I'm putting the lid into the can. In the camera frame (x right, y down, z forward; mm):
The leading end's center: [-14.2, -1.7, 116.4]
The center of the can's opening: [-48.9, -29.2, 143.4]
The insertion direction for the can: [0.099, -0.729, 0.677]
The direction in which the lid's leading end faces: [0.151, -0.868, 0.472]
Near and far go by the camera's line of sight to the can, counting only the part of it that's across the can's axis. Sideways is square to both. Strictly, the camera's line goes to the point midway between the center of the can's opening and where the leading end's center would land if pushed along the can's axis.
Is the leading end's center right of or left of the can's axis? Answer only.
right

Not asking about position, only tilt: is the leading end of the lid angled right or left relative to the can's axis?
left

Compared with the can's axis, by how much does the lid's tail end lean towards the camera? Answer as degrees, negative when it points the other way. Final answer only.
-14

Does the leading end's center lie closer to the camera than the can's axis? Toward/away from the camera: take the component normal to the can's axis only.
yes
